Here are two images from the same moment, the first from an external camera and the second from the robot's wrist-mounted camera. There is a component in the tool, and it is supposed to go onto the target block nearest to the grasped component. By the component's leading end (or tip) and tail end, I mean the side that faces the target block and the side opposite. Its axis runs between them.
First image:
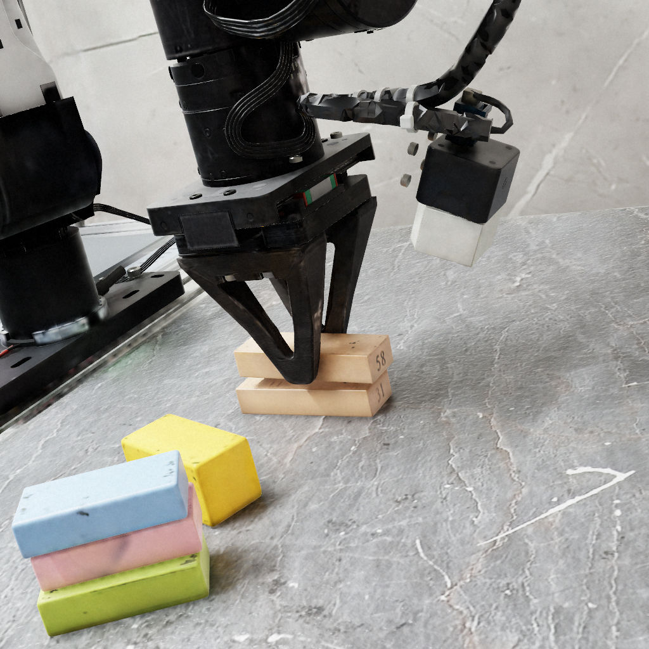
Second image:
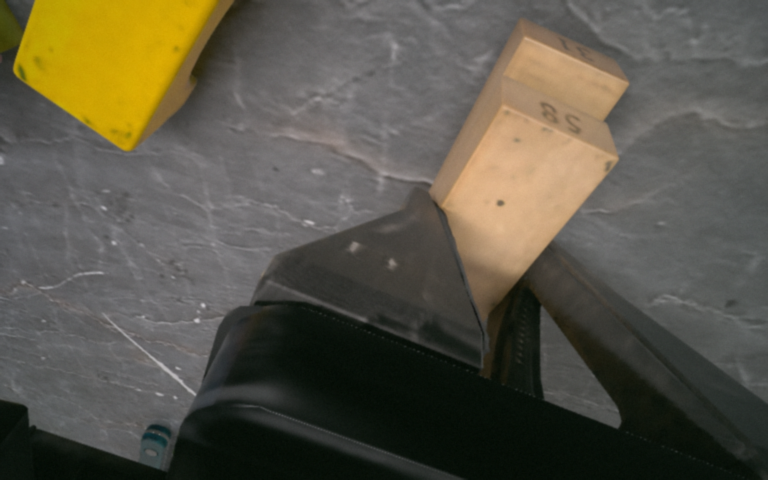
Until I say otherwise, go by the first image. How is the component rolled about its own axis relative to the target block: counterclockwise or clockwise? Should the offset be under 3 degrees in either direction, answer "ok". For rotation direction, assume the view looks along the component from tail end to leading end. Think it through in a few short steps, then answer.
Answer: Across its leading end, its midline runs from [251, 366] to [383, 372]
Matched to the target block, that would run from [251, 367] to [384, 371]
So it's rolled about 1° clockwise
=> ok
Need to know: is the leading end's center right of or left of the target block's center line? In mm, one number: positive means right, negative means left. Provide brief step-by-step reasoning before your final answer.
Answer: Leading end at [315, 369], target block at [309, 378]
Gap along the axis ≈ 6.3 mm
Pushed straight on, it lands at [318, 381]
Its miss has a component of 7.8 px right
Scale that way ≈ 2.01 px/mm
Offset = 7.8 / 2.01 = 3.9 mm
=> +3.9
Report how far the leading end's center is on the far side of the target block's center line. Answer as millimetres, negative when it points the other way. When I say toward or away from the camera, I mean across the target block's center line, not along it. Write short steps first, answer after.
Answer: The first image: leading end at [315, 369], target block at [309, 378]
The second image: leading end at [468, 227], target block at [491, 198]
Let g be the gap along the axis, d the offset away from the first image's camera, and s the offset to the right in the first image
s ≈ 3.9 mm
In the first image it looks 3.5 mm out along the axis: 0.92 g + 0.39 d = 3.5
In the second image it looks -5.7 mm across the axis (right is positive): 1.0 d + 0.06 s = -5.7
Solving: g = 6.3 mm, d = -5.9 mm
=> -5.9
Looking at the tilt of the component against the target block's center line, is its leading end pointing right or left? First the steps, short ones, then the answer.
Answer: Leading end at [315, 369]
10 mm back along its center line: [311, 351]
If it were straight, that would be at [310, 351]
The difference has a component of 0.6 px right
At about 2.05 px/mm, that's 0.6 / 2.05 = 0.3 mm
Its tail end leans asin(0.3 / 10) = 2° that way, so its leading end points left
=> left
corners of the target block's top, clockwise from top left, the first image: [233, 389], [258, 367], [387, 367], [366, 390]
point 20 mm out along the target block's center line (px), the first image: [300, 342]
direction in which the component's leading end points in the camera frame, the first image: [0.19, 0.92, 0.36]
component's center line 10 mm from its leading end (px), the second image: [467, 254]
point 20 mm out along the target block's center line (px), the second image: [492, 248]
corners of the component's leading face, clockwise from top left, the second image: [502, 72], [608, 122], [446, 331], [370, 301]
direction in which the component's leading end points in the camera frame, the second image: [0.16, -0.63, 0.76]
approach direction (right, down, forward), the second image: [0.15, -0.61, 0.78]
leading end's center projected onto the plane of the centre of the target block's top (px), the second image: [469, 213]
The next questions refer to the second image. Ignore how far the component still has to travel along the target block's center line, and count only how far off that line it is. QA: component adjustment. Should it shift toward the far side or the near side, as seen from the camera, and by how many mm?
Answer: Near side, 4.5 mm
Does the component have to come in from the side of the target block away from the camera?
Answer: Yes
